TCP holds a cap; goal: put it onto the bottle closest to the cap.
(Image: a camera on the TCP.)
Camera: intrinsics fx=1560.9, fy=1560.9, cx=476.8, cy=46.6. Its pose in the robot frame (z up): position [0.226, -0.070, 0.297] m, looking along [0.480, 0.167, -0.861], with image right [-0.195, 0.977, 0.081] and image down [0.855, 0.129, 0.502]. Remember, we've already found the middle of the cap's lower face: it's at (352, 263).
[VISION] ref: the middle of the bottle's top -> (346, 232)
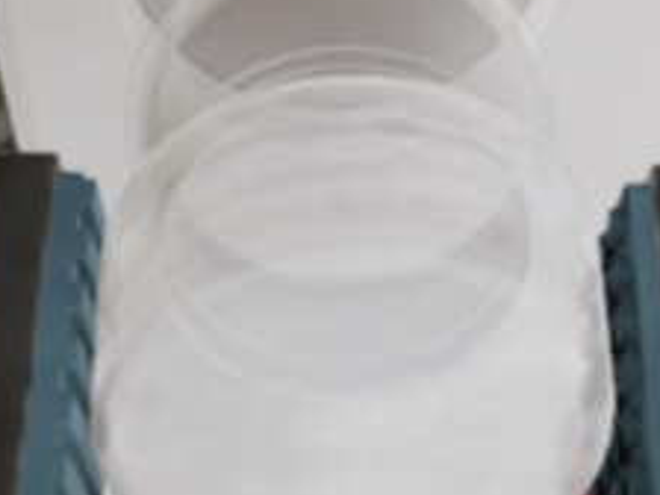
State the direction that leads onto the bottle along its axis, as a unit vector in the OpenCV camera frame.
[-0.08, -0.50, 0.86]
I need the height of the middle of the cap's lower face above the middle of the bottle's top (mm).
3.7 mm
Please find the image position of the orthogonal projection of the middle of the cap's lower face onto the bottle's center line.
(347, 258)
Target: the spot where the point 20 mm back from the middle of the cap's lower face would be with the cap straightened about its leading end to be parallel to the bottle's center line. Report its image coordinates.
(355, 428)
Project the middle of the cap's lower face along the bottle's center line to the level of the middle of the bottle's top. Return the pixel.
(351, 237)
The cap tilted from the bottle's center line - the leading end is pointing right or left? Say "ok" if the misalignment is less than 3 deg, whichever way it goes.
ok
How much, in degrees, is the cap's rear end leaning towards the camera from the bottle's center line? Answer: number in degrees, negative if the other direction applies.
-5
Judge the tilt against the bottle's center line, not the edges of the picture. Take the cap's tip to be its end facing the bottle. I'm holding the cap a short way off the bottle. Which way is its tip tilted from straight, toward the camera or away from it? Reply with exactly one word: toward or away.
toward
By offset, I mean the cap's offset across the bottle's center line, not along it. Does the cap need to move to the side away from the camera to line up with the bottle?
No
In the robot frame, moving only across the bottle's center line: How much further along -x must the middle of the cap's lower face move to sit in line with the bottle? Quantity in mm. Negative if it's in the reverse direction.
0.5
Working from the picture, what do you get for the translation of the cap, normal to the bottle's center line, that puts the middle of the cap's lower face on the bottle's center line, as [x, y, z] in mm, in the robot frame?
[-0.5, -0.5, 0.0]
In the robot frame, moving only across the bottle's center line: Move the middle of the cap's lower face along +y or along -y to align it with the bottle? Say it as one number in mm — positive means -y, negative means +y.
0.5
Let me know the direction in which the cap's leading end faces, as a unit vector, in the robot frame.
[-0.09, -0.02, -1.00]
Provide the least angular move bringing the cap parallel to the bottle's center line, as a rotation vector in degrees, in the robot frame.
[1, -5, 0]
